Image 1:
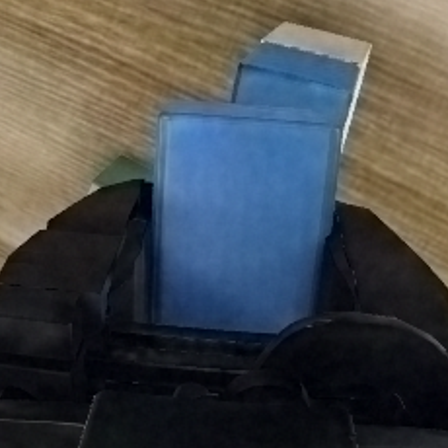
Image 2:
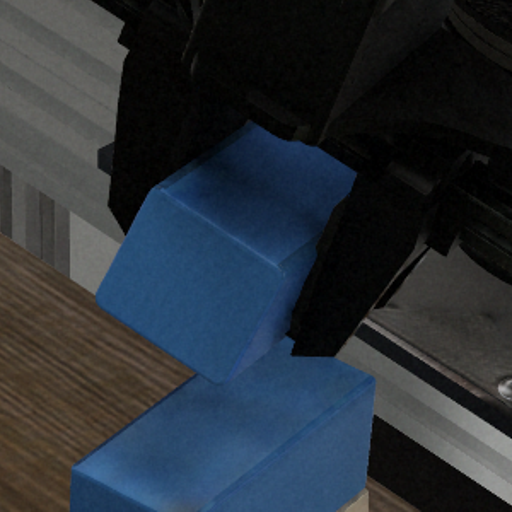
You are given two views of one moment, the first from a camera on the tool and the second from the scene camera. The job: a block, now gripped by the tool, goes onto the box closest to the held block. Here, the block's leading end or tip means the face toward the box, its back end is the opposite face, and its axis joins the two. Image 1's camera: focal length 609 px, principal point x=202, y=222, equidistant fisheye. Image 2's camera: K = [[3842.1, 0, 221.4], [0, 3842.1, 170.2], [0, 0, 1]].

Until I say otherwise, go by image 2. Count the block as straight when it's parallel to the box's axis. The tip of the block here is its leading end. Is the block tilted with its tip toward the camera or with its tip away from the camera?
It's tilted 3.5° with its tip toward the camera.
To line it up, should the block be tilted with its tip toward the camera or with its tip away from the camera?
Tilt it 3.5° with its tip away from the camera.
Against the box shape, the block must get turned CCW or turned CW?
CW
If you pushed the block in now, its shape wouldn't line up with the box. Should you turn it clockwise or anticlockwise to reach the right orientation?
Turn it clockwise.
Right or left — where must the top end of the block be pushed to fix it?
It must be pushed to the left.
